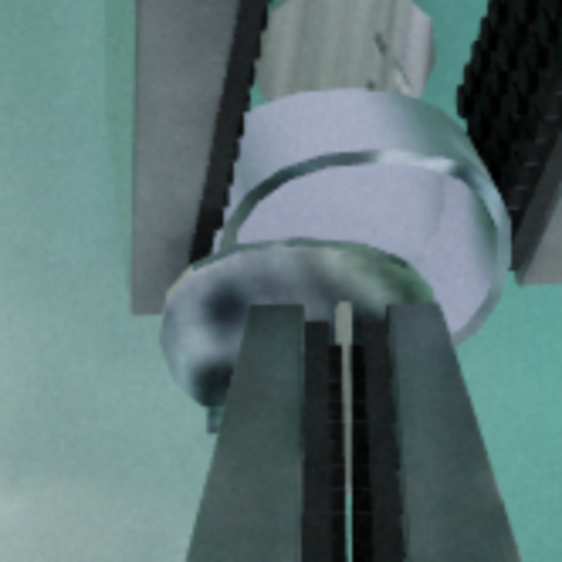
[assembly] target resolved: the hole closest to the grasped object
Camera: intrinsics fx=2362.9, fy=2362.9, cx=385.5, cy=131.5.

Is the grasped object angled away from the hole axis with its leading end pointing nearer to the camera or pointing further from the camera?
nearer
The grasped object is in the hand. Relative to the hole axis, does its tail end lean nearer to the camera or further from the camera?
further
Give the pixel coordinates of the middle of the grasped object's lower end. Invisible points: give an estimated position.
(301, 329)
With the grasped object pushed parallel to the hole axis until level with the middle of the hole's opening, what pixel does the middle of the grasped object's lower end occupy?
(287, 290)
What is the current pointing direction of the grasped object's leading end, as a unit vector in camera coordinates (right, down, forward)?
[-0.03, -0.58, 0.81]
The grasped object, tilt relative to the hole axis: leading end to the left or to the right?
right
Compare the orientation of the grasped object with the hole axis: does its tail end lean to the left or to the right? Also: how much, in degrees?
left, 13°
